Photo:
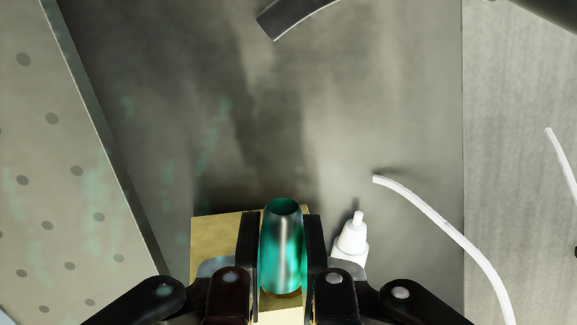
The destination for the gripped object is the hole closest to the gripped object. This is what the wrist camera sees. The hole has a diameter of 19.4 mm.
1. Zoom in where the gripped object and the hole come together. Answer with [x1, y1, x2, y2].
[210, 170, 360, 320]
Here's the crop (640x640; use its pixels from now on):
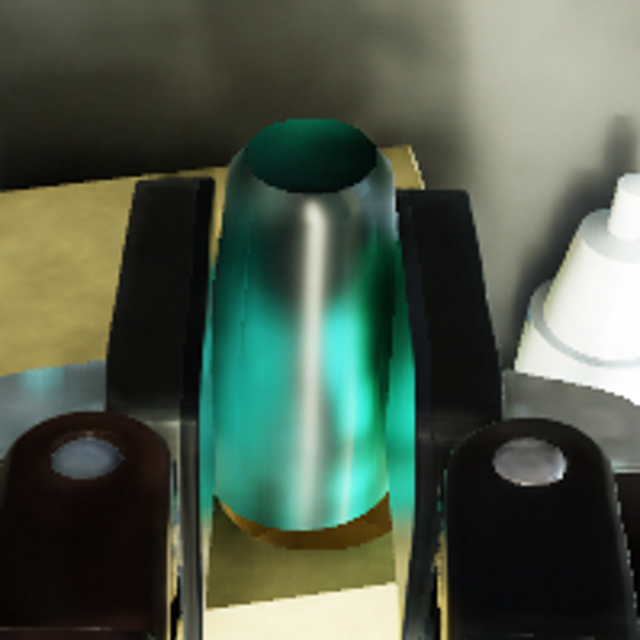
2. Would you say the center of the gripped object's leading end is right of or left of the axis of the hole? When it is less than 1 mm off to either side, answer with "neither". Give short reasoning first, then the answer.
Leading end at (300, 458), hole at (320, 473)
Gap along the axis ≈ 1.9 mm
Pushed straight in, it lands at (301, 473)
Its miss has a component of 19.2 px left
Scale that way ≈ 10.87 px/mm
Offset = 19.2 / 10.87 = 1.8 mm
Final answer: left
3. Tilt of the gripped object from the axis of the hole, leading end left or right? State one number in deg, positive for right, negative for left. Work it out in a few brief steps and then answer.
Leading end at (300, 458)
30 mm back along its center line: (301, 194)
If it were straight, that would be at (288, 192)
The difference has a component of 12.3 px right
At about 11.88 px/mm, that's 12.3 / 11.88 = 1.0 mm
Its tail end leans asin(1.0 / 30) = 2° that way, so its leading end points left
Final answer: -2
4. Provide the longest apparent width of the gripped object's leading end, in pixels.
194 px
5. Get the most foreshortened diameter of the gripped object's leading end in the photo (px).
137 px
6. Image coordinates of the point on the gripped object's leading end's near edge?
(303, 530)
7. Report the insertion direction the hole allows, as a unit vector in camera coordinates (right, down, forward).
[0.02, 0.87, 0.50]
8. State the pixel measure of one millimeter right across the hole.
10.9
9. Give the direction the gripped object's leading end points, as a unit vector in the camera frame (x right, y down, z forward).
[-0.01, 0.86, 0.51]
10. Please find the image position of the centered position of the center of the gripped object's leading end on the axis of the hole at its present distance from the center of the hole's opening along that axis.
(319, 458)
